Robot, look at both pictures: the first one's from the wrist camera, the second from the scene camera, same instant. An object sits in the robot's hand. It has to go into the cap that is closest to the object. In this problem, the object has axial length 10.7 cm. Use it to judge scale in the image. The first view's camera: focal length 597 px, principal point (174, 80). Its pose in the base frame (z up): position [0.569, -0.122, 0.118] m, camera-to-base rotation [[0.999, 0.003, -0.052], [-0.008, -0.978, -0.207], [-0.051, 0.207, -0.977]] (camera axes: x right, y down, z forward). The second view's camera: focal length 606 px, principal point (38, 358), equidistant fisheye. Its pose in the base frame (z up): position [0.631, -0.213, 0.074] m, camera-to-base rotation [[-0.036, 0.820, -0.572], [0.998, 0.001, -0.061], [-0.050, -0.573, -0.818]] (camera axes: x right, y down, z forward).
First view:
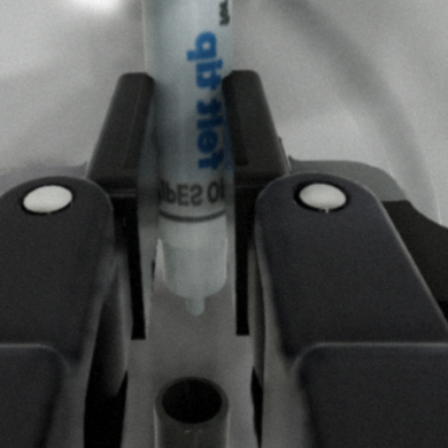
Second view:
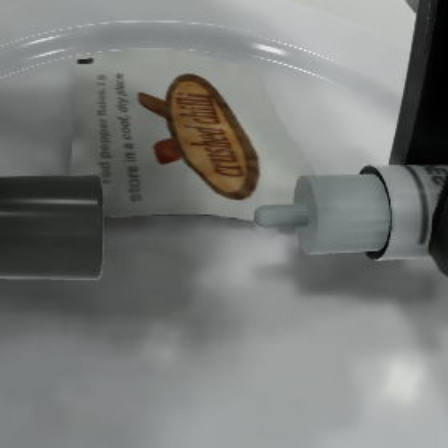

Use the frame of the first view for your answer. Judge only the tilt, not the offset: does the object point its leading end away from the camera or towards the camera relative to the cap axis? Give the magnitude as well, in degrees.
Away, 7°
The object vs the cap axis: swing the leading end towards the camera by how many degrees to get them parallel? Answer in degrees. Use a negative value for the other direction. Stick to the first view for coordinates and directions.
7
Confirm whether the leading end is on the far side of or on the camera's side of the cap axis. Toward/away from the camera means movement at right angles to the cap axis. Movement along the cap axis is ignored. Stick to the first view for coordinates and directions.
Camera's side
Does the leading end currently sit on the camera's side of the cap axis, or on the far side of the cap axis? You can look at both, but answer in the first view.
Camera's side
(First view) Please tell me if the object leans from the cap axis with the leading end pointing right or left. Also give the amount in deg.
Right, 1°
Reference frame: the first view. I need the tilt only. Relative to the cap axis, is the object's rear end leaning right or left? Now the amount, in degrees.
Left, 1°
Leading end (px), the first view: (195, 313)
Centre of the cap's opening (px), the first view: (191, 400)
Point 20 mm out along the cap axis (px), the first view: (191, 310)
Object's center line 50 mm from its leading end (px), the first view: (188, 55)
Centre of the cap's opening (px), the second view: (101, 227)
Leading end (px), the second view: (253, 217)
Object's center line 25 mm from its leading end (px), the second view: (408, 211)
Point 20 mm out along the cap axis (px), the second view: (237, 230)
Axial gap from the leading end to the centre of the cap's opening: 21.5 mm
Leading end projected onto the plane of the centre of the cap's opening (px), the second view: (102, 213)
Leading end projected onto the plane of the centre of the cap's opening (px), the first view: (195, 413)
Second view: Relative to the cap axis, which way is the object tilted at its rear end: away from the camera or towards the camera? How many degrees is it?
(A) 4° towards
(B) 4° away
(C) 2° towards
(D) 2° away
A
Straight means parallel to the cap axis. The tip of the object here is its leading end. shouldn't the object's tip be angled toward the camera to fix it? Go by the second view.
yes
